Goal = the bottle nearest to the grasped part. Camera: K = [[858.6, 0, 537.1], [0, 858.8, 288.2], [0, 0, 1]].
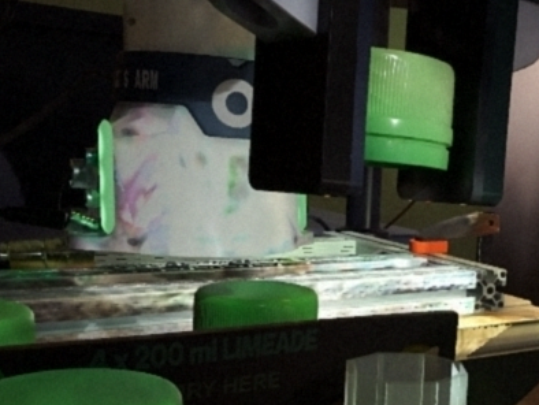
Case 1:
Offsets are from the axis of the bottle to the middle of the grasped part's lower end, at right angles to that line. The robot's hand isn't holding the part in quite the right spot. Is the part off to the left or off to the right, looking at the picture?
It's off to the left.
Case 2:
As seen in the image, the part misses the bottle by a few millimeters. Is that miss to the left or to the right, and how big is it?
To the left, 7 mm
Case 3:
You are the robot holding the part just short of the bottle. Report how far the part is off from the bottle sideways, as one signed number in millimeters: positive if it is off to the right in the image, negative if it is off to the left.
-7 mm
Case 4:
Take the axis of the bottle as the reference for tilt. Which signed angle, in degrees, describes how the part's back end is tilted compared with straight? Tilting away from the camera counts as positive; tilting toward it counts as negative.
+4°
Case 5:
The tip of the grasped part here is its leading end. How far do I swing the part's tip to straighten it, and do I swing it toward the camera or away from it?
4°, away from the camera
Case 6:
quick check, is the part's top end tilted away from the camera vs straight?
yes
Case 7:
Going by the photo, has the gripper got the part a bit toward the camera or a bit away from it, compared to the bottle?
A bit away from the camera, 11 mm.
